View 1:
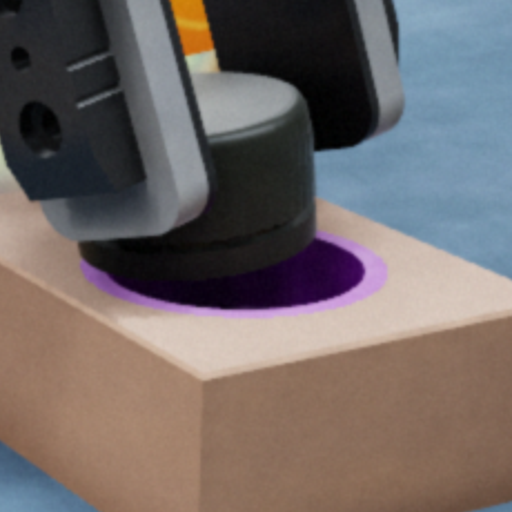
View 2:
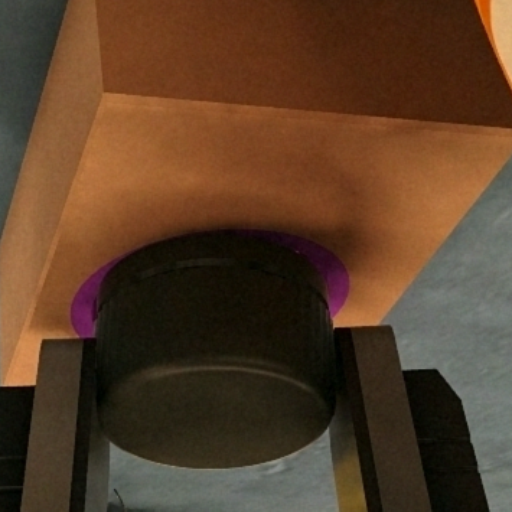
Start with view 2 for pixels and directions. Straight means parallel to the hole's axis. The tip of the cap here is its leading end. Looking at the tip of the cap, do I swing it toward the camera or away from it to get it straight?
Toward
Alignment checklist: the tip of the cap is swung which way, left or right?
right
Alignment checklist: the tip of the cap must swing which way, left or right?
left
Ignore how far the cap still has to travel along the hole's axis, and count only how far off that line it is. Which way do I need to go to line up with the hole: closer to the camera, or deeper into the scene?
Deeper into the scene.
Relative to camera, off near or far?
Near
